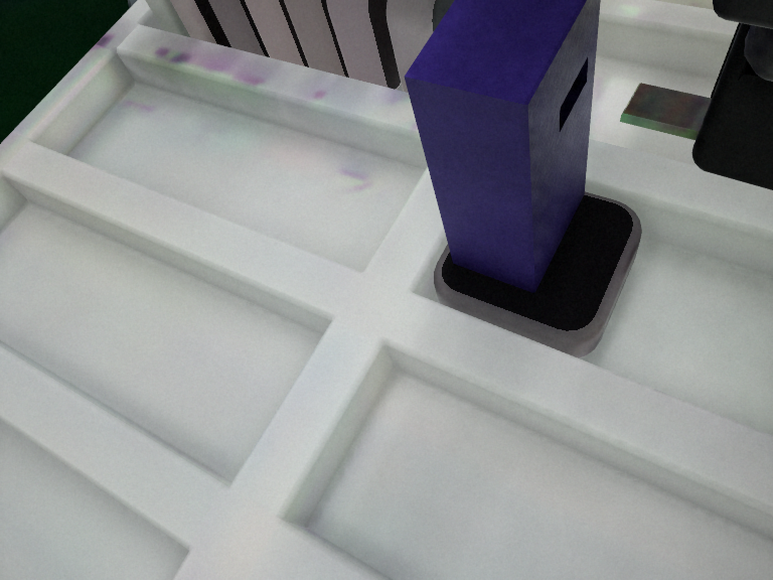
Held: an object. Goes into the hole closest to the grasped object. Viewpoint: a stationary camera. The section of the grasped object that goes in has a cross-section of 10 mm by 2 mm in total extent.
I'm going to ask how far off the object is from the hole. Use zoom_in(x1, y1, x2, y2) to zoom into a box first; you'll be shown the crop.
zoom_in(530, 0, 770, 240)
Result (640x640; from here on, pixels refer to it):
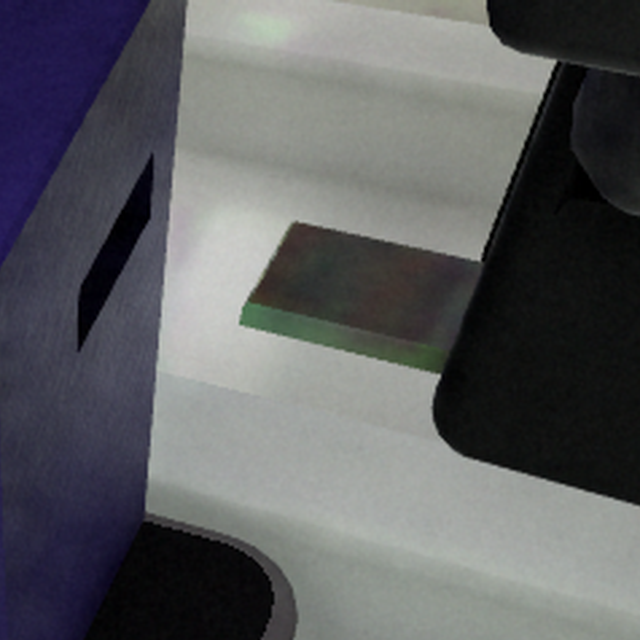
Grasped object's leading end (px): x=265, y=271
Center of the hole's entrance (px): x=115, y=252
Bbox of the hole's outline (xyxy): [76, 147, 155, 356]
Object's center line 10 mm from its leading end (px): x=407, y=304
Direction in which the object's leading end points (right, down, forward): [-0.84, -0.36, 0.41]
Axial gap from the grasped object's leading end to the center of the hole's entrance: 11.7 mm
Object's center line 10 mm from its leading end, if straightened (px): x=407, y=301
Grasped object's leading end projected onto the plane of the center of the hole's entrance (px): x=110, y=237
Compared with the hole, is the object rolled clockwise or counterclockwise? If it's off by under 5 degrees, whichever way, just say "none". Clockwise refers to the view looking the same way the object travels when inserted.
Clockwise
